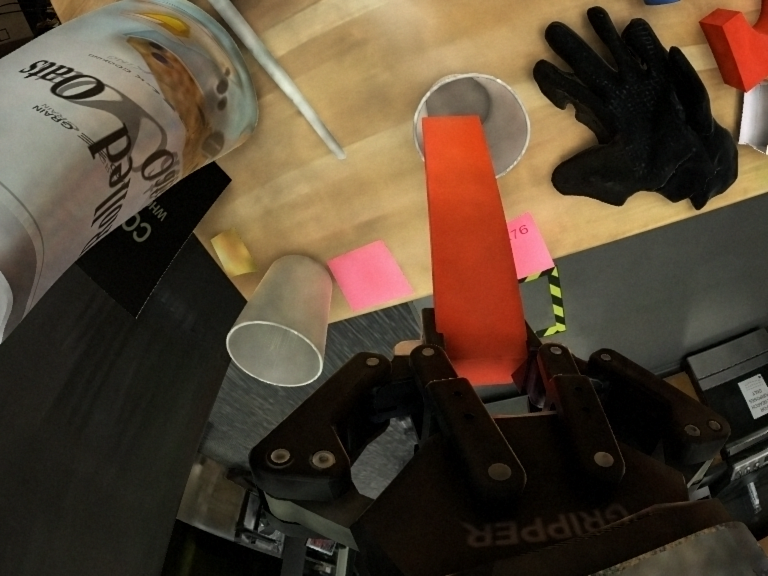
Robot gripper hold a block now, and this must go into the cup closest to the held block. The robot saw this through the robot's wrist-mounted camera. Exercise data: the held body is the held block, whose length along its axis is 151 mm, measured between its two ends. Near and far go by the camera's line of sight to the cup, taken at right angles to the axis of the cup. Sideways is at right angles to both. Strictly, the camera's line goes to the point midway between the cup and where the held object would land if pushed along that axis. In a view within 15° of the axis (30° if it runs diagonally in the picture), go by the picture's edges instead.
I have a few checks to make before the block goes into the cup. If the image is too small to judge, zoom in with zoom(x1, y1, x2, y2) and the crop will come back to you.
zoom(340, 60, 680, 400)
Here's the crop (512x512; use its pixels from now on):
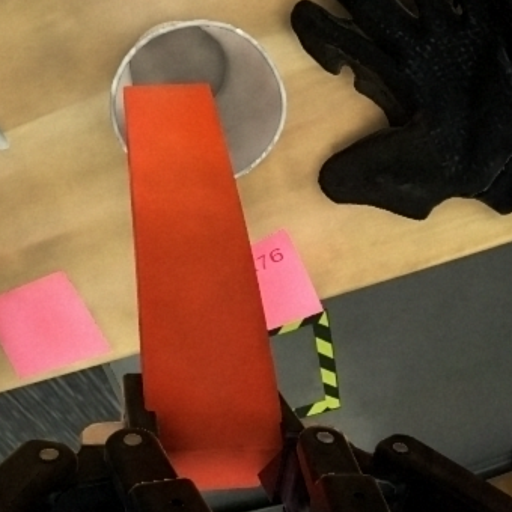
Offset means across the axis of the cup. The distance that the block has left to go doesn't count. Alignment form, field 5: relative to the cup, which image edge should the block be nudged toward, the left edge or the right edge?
Right edge
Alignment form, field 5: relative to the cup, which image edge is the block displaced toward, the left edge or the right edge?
Left edge
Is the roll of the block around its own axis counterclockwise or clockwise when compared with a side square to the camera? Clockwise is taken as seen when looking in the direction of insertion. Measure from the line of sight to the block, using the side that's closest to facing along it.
clockwise
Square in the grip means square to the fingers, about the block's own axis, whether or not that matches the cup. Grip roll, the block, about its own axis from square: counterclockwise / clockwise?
counterclockwise
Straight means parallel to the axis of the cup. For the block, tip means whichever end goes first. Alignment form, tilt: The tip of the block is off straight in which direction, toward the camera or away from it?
The tip is off straight by 19° toward the camera.
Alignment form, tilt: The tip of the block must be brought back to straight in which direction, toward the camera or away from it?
The tip must be brought back 19° away from the camera.
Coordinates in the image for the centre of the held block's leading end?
(166,118)
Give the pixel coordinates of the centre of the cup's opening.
(200,108)
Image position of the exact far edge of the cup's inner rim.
(227,179)
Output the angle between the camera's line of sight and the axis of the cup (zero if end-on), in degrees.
18°
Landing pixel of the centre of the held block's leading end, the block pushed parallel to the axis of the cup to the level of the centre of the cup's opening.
(164,113)
